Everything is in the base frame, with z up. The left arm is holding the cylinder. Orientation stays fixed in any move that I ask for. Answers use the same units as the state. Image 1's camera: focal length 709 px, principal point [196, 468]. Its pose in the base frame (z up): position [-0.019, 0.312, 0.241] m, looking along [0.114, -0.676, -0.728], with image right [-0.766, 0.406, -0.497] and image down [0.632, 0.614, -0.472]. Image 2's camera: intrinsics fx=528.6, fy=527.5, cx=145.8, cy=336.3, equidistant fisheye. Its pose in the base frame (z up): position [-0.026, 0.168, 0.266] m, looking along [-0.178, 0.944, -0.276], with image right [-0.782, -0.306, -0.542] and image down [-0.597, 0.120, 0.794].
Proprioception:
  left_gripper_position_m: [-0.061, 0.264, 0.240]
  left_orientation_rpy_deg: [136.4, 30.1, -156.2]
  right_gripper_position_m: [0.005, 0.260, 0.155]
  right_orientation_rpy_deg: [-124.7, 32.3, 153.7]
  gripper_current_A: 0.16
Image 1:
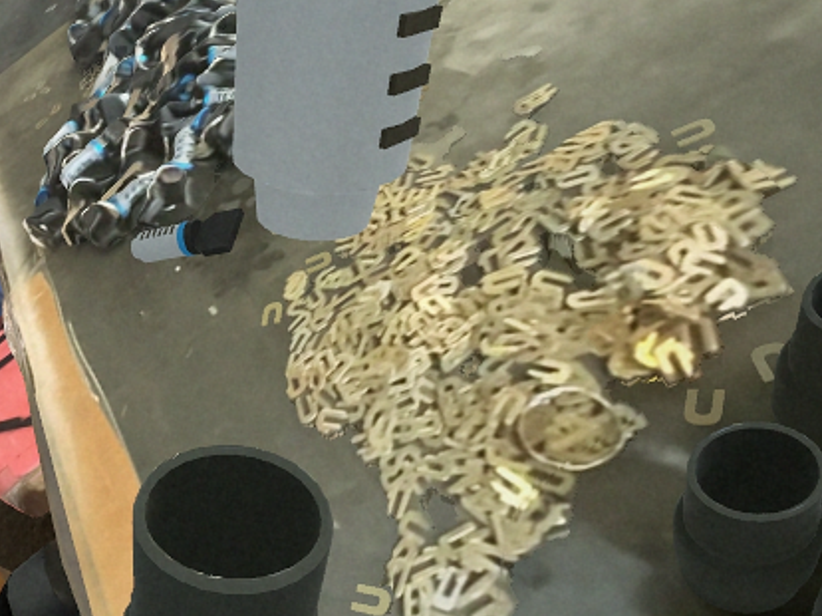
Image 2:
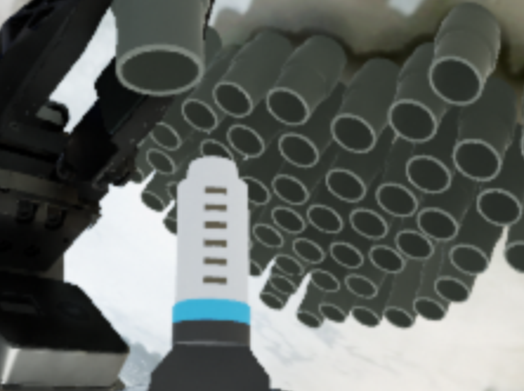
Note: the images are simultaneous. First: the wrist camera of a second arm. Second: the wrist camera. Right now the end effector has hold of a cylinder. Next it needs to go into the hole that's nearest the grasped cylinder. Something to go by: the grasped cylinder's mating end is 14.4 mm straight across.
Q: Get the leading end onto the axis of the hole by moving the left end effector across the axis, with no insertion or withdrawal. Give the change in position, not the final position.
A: [0.008, 0.007, 0.005]

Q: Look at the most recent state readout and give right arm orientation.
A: [-124.7, 32.3, 153.7]

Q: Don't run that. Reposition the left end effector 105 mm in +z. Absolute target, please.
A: [-0.061, 0.264, 0.345]
